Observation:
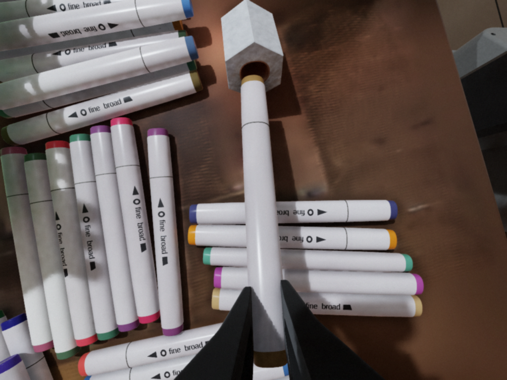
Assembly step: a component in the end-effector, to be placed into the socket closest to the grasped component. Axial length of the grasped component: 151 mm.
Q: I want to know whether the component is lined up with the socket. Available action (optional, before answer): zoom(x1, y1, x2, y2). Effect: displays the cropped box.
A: zoom(200, 40, 320, 160)
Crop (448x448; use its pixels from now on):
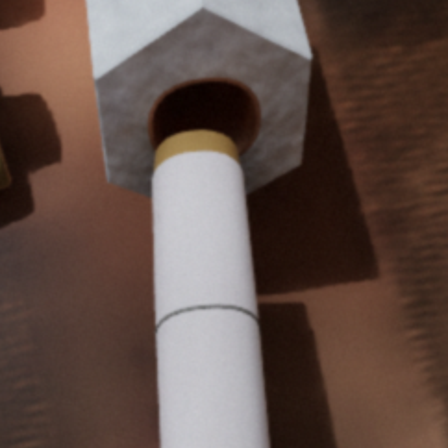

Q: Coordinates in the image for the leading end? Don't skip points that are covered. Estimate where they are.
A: (196, 156)

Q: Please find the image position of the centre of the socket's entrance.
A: (204, 124)

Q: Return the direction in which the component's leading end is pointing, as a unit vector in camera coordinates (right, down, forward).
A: [-0.05, -0.93, 0.37]

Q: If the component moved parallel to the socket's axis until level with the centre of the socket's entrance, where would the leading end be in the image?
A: (195, 149)

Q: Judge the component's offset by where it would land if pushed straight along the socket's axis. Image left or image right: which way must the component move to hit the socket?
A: Image right

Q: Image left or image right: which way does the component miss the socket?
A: Image left

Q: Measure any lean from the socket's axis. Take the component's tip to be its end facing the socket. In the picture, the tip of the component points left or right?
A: right

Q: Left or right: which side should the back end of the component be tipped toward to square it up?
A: Right

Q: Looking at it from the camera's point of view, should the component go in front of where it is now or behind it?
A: front

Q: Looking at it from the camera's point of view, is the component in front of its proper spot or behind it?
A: behind

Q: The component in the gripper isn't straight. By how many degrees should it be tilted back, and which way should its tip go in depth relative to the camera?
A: 5.0°, tip away from the camera

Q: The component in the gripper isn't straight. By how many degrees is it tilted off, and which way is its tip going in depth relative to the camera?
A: 5.0°, tip toward the camera
